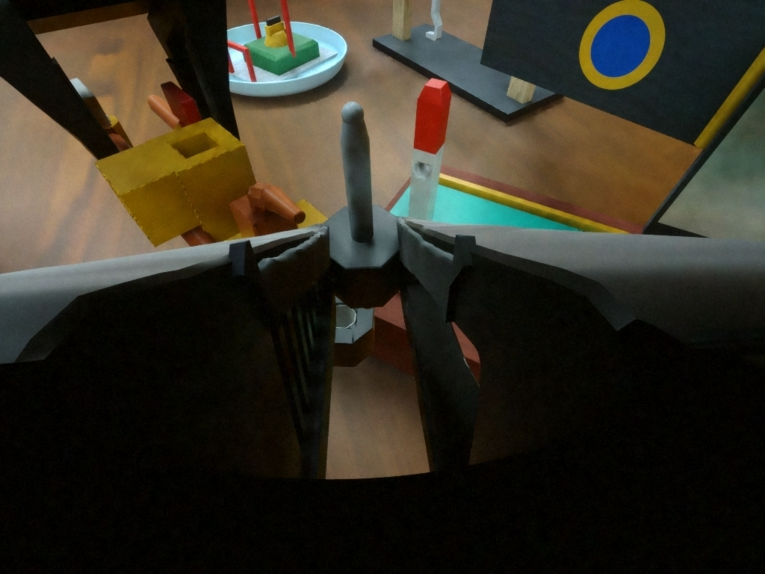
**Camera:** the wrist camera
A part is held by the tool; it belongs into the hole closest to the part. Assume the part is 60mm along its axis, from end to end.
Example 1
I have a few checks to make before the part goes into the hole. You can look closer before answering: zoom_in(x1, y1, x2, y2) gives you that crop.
zoom_in(300, 210, 440, 350)
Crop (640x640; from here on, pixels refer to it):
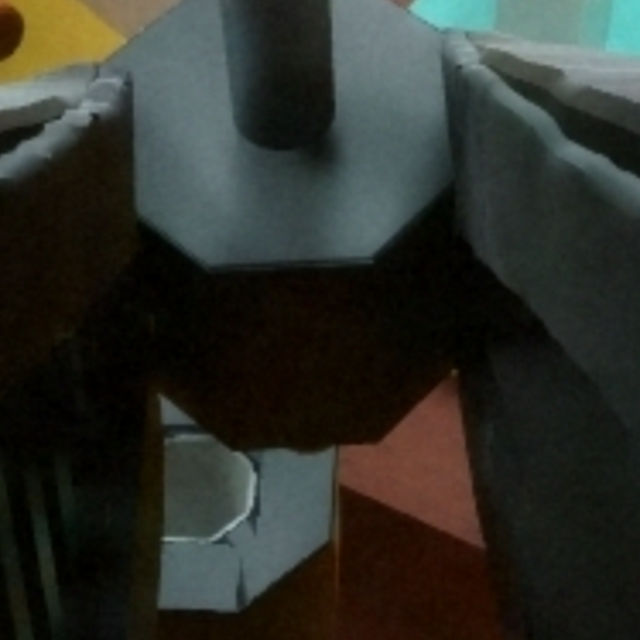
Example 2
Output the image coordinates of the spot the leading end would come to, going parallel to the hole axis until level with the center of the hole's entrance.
x=312, y=509
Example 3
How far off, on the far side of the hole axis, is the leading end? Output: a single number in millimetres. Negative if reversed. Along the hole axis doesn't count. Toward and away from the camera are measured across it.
-3
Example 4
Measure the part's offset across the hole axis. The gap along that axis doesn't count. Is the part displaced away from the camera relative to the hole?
No
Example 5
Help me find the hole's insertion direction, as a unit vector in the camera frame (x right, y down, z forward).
[-0.01, 0.61, 0.80]
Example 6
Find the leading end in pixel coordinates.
x=309, y=423
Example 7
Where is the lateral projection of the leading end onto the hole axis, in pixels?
x=178, y=397
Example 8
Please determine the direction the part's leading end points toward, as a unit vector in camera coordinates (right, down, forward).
[0.01, 0.54, 0.84]
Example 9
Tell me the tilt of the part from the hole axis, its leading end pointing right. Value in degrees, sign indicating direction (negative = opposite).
+1
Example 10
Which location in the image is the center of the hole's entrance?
x=191, y=483
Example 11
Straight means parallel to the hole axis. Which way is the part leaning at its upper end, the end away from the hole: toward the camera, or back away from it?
Toward the camera
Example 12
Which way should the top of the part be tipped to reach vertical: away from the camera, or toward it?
away
